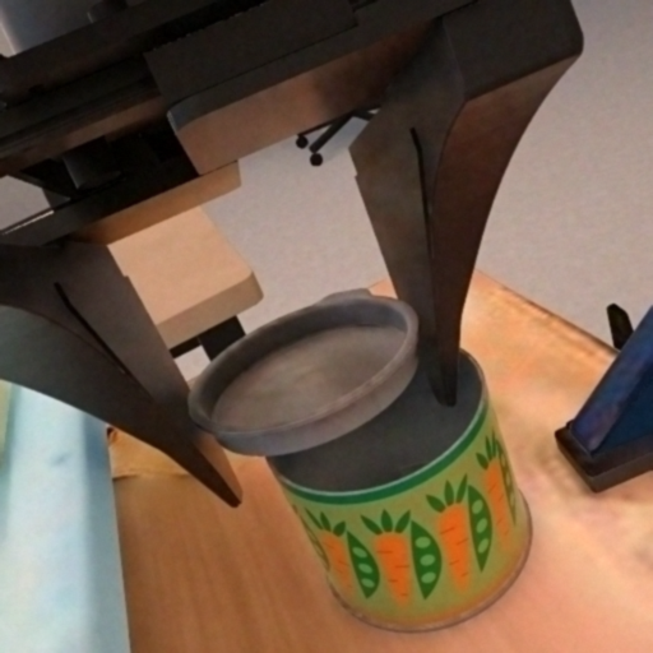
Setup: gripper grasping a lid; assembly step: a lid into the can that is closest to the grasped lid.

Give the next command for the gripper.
Swing the lid's rear end 6° toward the viewer, pivoting on its leading end. Move the lid 11.8 mm to the right and 4.3 mm toward the viewer. Then guide it straight in.
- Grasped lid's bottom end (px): (313, 385)
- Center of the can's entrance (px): (370, 406)
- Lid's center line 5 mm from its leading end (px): (306, 370)
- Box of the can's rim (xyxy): [268, 339, 480, 491]
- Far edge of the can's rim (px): (344, 353)
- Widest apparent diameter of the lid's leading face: 221 px
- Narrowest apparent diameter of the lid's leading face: 102 px
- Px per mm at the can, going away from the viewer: 2.2
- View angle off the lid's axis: 63°
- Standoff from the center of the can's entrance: 11.0 mm
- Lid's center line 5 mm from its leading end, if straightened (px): (306, 371)
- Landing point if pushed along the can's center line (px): (327, 415)
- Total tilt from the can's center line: 6°
